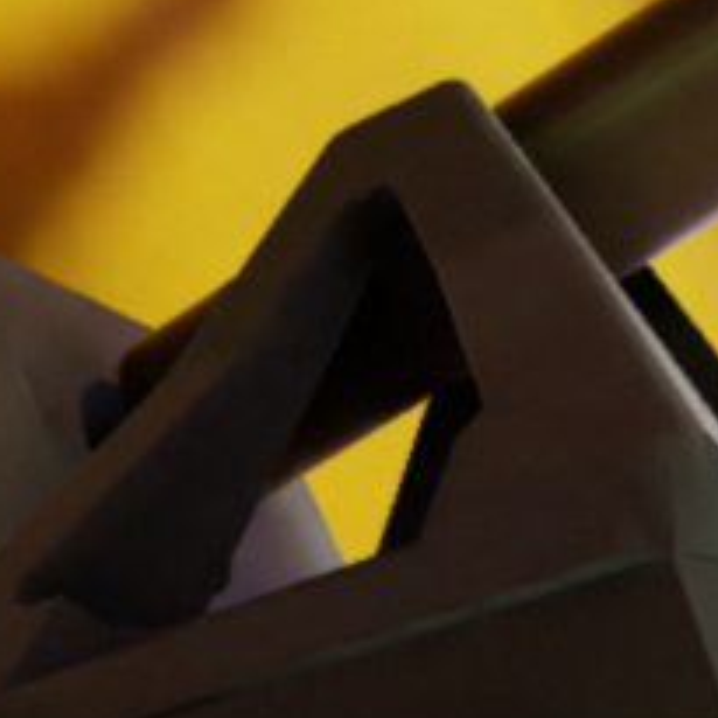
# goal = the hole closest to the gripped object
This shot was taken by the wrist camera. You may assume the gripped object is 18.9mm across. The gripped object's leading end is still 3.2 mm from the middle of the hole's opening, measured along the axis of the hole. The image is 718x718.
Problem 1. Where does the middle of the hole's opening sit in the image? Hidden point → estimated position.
(157, 484)

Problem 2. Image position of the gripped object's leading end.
(174, 437)

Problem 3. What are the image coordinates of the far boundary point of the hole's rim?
(191, 461)

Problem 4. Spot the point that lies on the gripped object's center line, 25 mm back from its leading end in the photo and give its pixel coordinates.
(390, 297)

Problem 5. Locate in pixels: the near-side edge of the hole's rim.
(119, 511)

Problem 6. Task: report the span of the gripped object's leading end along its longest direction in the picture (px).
200

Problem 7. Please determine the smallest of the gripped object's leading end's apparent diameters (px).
72

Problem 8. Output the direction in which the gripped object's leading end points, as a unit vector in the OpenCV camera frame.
[-0.80, 0.54, 0.27]

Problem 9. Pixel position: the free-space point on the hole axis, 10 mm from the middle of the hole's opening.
(243, 429)

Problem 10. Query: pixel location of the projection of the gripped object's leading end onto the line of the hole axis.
(184, 467)

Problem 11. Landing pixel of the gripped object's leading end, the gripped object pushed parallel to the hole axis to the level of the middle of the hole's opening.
(147, 454)

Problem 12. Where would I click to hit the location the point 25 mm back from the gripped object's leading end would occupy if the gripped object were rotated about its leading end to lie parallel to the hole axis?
(390, 294)

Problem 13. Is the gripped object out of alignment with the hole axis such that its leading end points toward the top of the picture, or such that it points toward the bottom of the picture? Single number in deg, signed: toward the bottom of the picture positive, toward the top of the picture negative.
-1

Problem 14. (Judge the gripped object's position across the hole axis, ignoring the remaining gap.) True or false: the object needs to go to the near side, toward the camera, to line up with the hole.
True

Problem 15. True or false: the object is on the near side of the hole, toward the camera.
False

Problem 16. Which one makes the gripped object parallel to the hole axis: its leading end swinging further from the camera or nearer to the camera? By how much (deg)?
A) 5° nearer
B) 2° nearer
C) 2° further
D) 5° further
B

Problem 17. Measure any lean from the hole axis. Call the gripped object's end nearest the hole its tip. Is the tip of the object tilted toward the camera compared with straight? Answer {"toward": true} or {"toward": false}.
{"toward": false}

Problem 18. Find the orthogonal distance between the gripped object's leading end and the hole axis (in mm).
4
